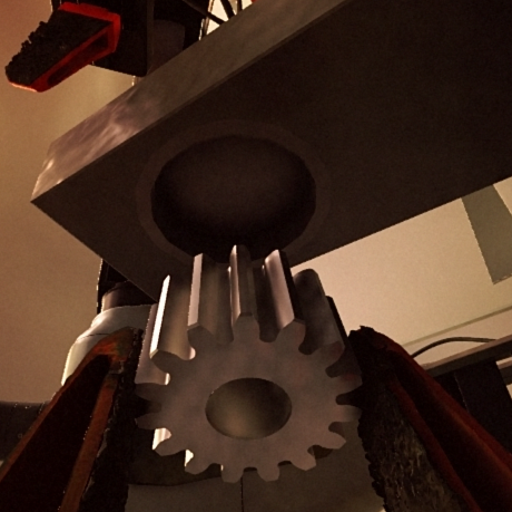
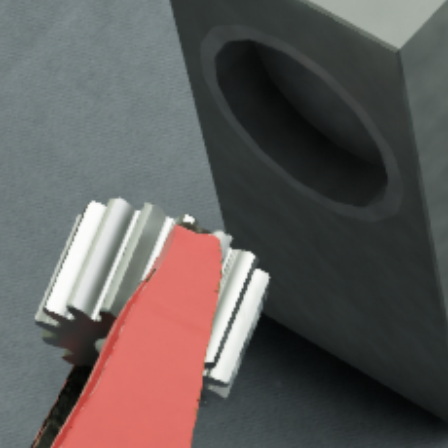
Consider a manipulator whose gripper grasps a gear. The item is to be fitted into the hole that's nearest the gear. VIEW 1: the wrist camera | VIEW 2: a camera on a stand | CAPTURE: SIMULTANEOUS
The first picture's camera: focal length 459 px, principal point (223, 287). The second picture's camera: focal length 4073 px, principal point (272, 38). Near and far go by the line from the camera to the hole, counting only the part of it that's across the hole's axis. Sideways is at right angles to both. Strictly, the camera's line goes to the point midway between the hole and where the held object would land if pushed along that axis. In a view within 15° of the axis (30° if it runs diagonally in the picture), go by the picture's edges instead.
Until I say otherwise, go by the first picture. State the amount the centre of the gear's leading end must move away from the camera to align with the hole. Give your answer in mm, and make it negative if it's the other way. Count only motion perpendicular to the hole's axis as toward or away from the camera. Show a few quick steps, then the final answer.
The first picture: leading end at (242, 327), hole at (233, 207)
The second picture: leading end at (175, 250), hole at (300, 123)
Let g be the gap along the axis, d the offset away from the first picture's camera, and s the offset to the right in the first picture
s ≈ 0.4 mm
In the first picture it looks 27.0 mm out along the axis: 0.66 g + 0.75 d = 27.0
In the second picture it looks 36.5 mm out along the axis: 0.91 g + 0.02 d + 0.42 s = 36.5
Solving: g = 39.9 mm, d = 0.9 mm
Final answer: -0.9
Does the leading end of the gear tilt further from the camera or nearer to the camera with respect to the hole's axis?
Further
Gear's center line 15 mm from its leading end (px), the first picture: (245, 371)
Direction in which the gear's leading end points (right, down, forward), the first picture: [-0.01, -0.52, 0.86]
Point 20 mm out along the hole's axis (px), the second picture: (240, 187)
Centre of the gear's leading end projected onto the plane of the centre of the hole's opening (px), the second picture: (297, 122)
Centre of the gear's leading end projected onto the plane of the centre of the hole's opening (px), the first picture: (235, 209)
